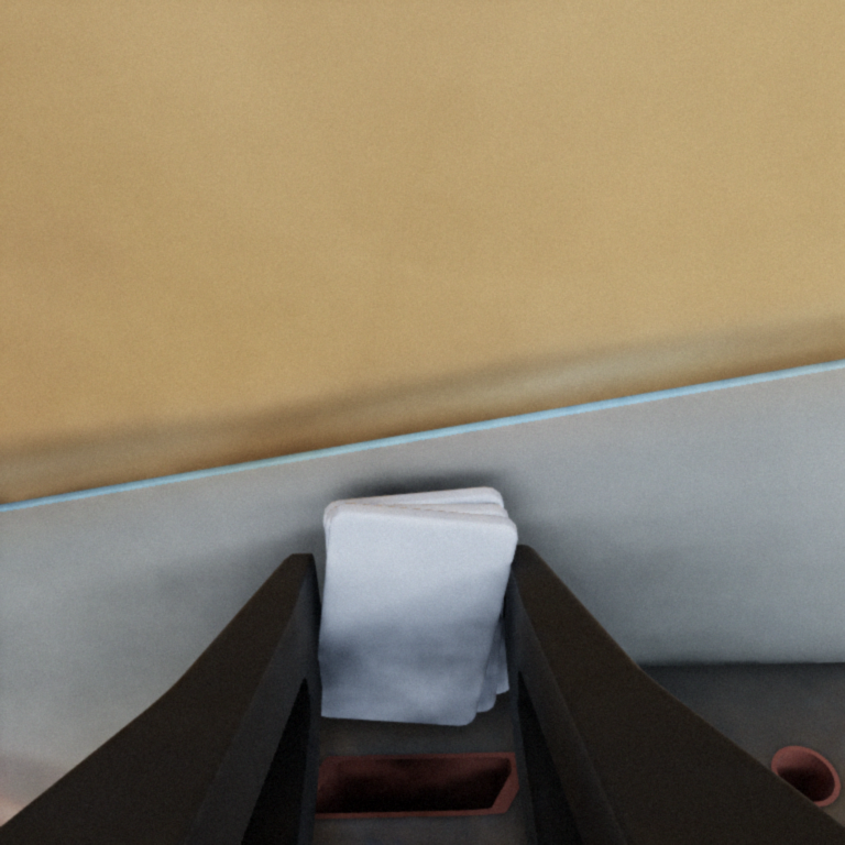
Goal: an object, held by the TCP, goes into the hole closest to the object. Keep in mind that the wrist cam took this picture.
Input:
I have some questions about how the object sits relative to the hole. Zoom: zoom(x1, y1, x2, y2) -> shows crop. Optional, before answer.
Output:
zoom(190, 395, 640, 845)
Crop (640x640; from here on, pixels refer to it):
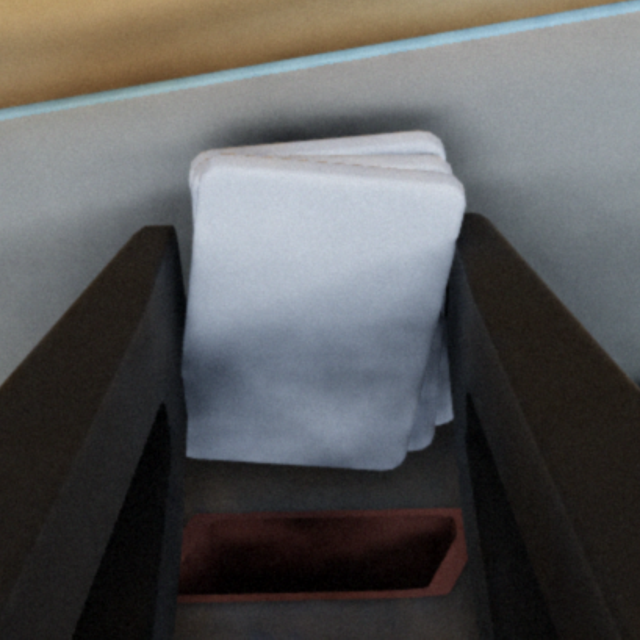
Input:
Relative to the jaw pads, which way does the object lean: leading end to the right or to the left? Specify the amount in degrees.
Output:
Left, 2.6°
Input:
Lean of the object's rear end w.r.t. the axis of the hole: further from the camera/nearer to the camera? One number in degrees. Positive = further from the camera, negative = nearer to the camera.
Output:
6.1
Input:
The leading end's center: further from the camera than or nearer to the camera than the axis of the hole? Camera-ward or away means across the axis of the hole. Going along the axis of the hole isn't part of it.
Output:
Further
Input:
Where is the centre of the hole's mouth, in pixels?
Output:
[317, 554]
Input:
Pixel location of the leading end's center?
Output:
[320, 449]
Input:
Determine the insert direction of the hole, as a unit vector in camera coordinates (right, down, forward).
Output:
[-0.01, 0.79, 0.61]
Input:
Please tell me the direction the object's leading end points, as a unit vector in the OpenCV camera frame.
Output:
[-0.01, 0.85, 0.52]
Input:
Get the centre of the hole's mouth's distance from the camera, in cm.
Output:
12.4 cm
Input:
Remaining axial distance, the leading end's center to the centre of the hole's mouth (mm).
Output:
7.9 mm
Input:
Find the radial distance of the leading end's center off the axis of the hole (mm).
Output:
5.9 mm
